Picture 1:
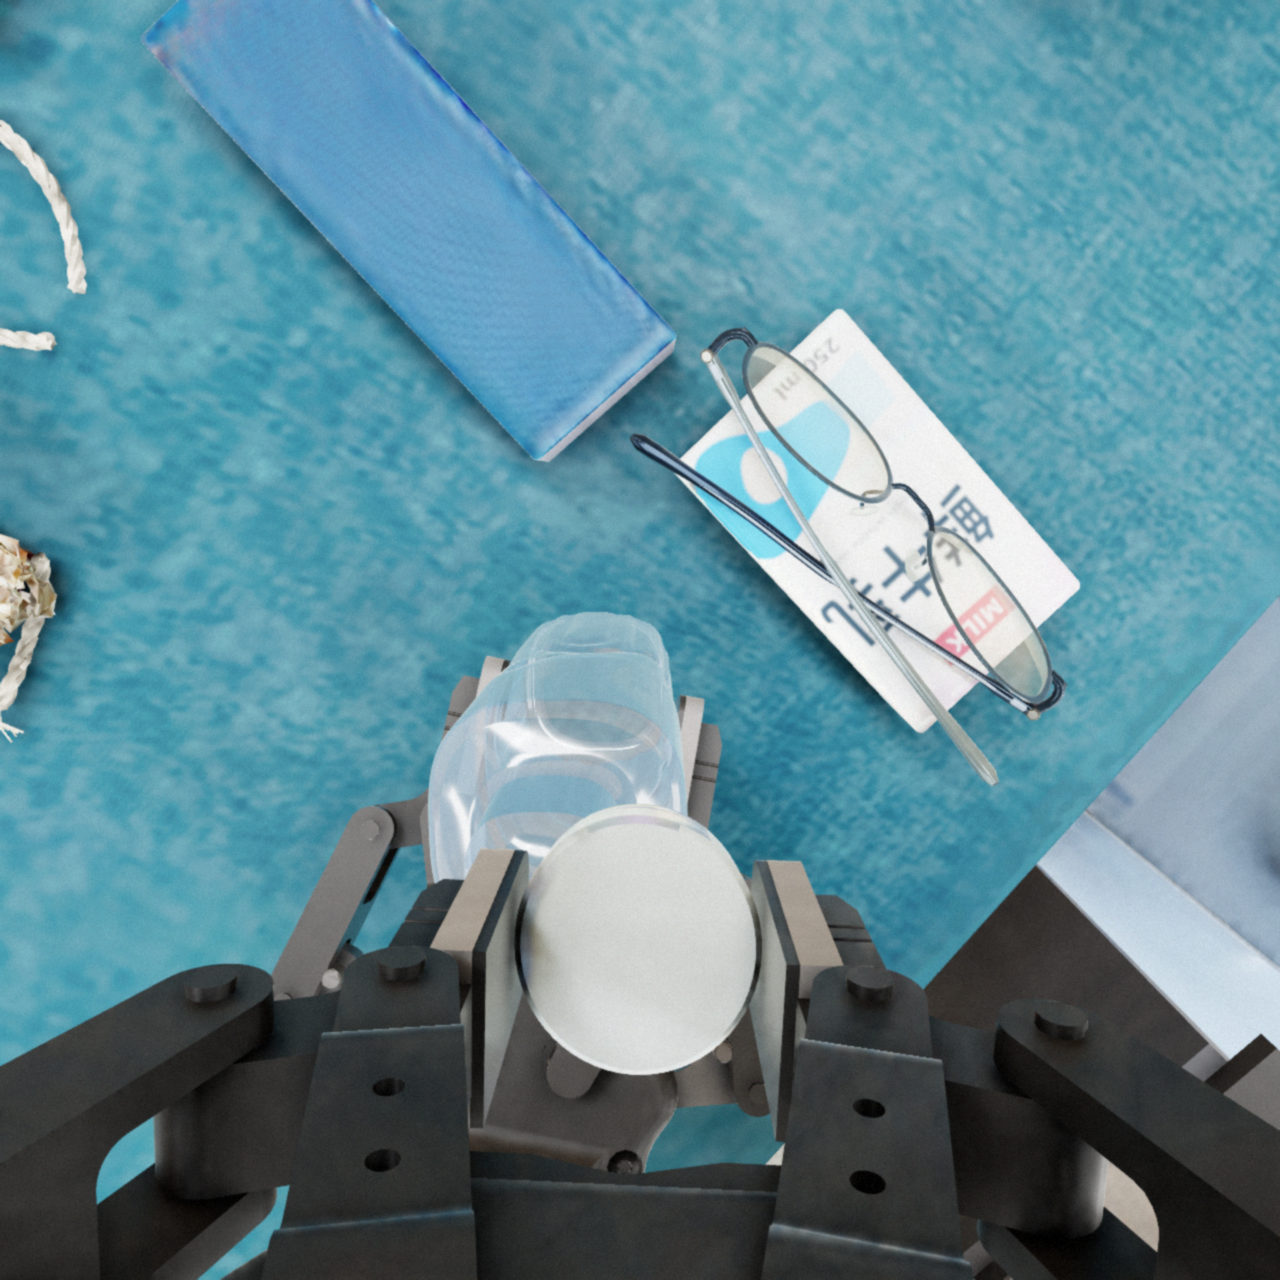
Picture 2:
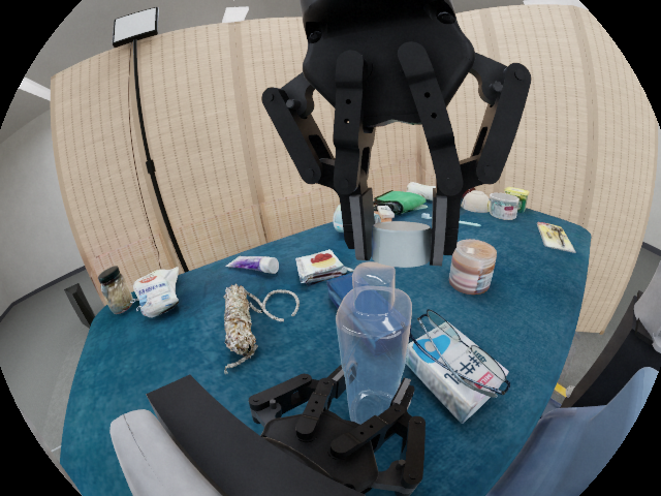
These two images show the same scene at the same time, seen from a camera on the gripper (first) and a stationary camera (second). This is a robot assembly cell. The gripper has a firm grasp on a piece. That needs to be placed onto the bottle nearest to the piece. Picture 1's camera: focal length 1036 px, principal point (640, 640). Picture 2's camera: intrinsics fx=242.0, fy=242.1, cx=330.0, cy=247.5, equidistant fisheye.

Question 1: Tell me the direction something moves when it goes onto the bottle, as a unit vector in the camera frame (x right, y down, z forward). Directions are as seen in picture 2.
[0.12, 0.90, 0.43]
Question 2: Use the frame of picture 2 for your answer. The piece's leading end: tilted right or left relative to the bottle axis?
left
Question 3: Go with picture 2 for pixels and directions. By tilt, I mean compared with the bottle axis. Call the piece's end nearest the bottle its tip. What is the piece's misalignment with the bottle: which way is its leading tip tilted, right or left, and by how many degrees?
Left, 2.5 degrees
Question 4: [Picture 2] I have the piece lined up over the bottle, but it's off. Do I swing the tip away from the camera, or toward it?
Away from the camera.
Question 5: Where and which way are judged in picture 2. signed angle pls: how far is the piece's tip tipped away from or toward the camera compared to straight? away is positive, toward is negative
-12.1°
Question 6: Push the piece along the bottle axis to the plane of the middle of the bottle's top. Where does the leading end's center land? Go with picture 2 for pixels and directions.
(400, 274)
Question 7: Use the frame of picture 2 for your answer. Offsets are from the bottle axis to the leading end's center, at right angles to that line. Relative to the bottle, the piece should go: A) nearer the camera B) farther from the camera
B
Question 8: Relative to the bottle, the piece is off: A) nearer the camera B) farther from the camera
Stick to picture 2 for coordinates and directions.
A
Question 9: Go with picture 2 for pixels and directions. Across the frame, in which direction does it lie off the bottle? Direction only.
right
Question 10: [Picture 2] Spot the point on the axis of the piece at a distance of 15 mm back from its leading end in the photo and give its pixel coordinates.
(401, 231)
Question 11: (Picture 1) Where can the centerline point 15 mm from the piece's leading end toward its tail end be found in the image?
(638, 941)
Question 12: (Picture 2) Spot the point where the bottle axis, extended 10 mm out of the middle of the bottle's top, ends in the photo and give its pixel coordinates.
(373, 257)
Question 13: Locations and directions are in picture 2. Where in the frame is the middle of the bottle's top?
(373, 272)
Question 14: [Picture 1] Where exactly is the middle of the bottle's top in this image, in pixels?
(541, 889)
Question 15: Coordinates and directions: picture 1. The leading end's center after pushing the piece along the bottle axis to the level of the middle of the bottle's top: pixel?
(640, 889)
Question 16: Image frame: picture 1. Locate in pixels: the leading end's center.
(639, 918)
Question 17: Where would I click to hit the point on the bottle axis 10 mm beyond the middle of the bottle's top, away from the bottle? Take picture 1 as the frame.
(534, 915)
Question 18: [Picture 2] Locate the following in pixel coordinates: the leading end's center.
(400, 257)
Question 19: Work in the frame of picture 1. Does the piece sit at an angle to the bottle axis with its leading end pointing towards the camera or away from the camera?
away
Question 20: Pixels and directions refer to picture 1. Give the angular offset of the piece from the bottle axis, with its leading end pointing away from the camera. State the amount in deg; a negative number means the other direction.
12.3
